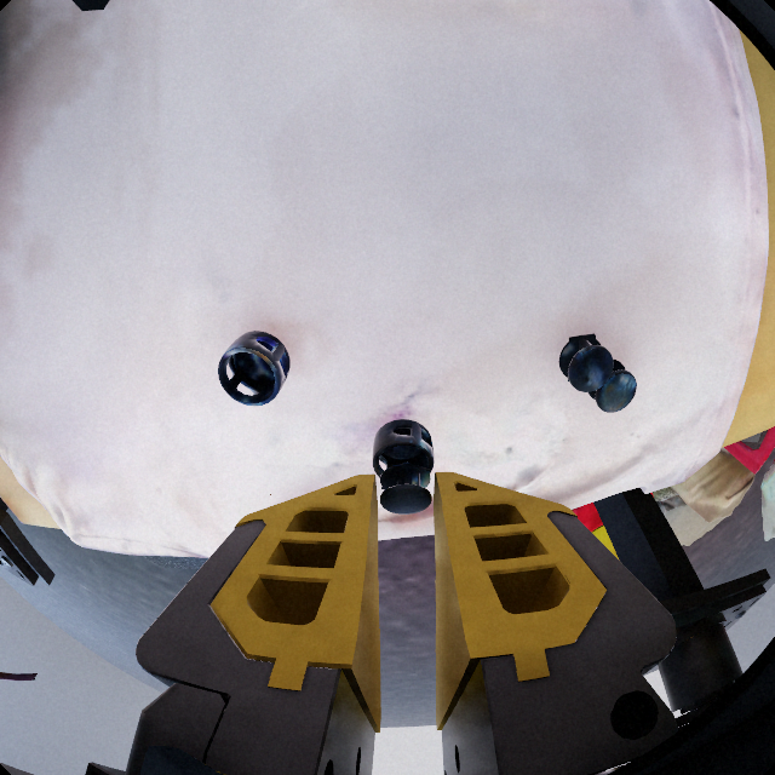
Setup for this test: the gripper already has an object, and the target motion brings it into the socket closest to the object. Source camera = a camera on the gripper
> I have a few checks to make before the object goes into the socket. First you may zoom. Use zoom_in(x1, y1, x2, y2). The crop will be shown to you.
zoom_in(340, 420, 470, 550)
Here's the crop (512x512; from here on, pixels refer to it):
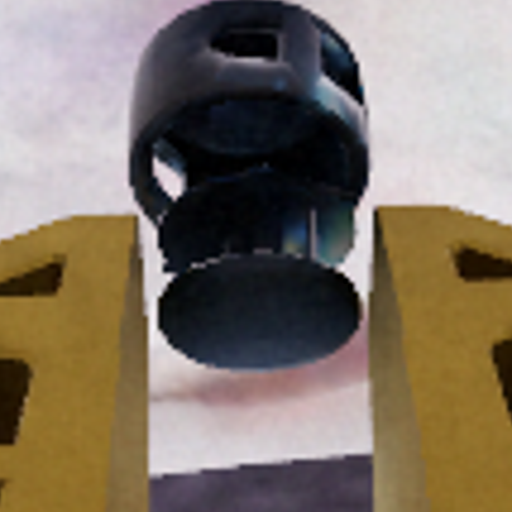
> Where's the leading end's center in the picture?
(257, 227)
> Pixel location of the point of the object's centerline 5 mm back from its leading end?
(258, 291)
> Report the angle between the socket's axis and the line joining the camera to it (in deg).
43
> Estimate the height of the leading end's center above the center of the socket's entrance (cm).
0.19
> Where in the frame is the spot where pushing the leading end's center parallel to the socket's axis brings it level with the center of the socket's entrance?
(256, 208)
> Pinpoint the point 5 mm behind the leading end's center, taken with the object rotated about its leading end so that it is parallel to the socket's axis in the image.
(258, 282)
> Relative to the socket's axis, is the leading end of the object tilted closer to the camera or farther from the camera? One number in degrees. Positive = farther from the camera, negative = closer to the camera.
-12
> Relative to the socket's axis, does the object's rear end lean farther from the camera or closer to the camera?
farther
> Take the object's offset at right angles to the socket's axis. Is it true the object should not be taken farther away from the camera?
Yes
